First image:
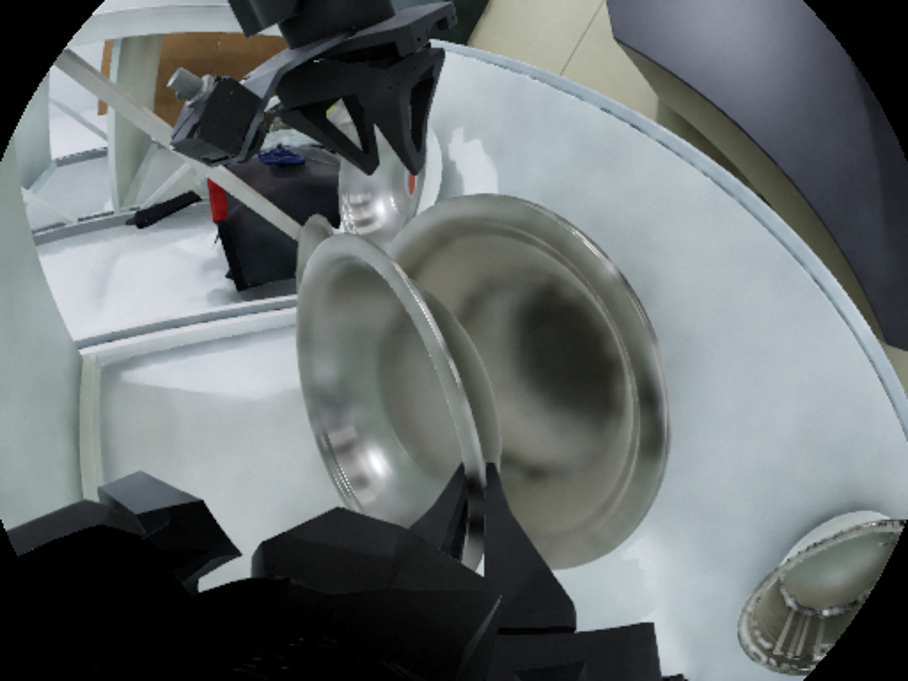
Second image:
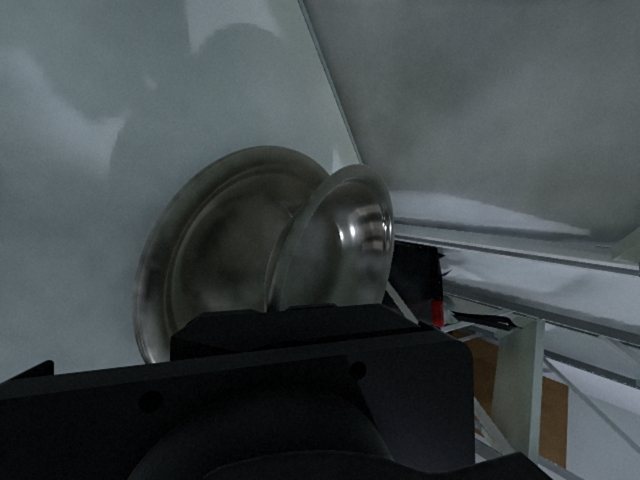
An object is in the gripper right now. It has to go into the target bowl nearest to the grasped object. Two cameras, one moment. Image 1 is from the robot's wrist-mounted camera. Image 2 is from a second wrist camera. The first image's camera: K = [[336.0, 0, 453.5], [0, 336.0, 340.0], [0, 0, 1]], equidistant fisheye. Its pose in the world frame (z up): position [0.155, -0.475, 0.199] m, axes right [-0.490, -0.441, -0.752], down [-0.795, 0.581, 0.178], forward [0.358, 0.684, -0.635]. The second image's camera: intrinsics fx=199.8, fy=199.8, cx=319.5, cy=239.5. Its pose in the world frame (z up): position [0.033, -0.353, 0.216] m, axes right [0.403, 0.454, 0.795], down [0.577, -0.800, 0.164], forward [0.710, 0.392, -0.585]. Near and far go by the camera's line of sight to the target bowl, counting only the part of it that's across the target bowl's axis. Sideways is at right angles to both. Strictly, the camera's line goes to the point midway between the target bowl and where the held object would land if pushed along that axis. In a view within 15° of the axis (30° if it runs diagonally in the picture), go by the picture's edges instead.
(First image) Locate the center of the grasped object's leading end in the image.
(427,399)
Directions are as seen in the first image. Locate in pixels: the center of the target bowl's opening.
(462,406)
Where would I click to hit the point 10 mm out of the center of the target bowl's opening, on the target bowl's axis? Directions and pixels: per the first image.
(450,411)
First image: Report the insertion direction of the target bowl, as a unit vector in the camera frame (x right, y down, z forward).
[0.75, -0.18, 0.64]
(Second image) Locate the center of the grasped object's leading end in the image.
(312,266)
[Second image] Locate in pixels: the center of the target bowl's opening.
(290,273)
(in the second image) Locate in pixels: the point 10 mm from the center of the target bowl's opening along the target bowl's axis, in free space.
(297,276)
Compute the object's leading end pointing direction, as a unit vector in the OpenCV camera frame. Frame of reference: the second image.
[-0.79, -0.17, 0.59]
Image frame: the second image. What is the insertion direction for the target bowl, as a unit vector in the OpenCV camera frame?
[-0.79, -0.16, 0.58]
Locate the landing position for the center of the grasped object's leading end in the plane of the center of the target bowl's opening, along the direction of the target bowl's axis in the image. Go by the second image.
(308,264)
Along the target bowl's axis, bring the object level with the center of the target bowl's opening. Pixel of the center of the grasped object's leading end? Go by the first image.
(434,397)
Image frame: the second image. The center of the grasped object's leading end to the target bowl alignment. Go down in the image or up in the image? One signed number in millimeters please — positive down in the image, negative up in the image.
+16
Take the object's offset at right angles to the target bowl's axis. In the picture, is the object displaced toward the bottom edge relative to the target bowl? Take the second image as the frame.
No
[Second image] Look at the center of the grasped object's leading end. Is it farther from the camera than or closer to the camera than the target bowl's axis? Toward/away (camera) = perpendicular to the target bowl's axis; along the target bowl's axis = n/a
Farther
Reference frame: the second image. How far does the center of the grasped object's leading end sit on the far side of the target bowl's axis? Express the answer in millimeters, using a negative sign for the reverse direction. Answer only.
+24
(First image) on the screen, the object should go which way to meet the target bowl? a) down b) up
a
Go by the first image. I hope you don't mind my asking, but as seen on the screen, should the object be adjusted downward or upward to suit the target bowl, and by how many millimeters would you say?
Downward, 12 mm
